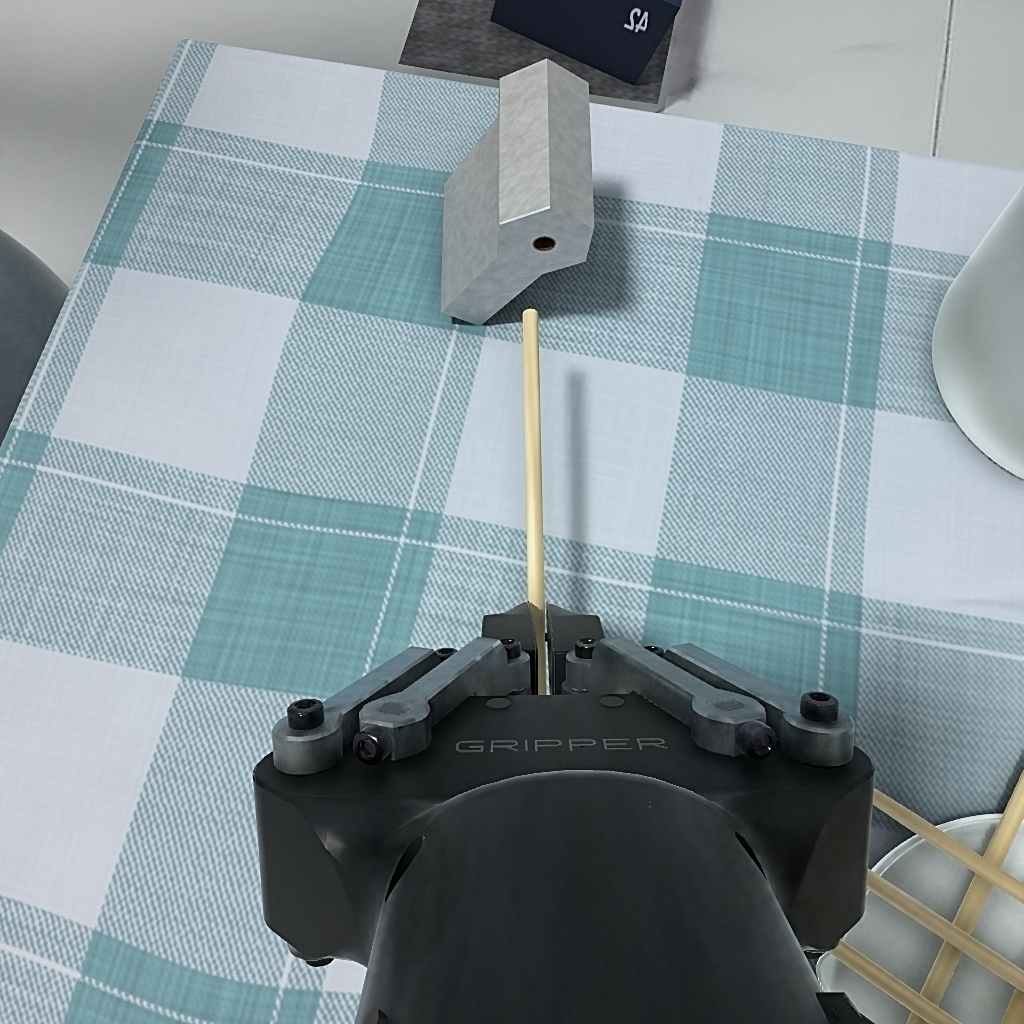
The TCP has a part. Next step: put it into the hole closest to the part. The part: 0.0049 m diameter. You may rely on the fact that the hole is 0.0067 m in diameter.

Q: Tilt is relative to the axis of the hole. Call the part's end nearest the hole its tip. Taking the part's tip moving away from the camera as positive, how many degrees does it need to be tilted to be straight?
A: 5°
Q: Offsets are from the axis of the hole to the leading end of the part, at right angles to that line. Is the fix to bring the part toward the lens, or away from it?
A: Toward the lens, 0.9 mm.
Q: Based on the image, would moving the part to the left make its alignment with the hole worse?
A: Yes
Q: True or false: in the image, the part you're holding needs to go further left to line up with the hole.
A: False
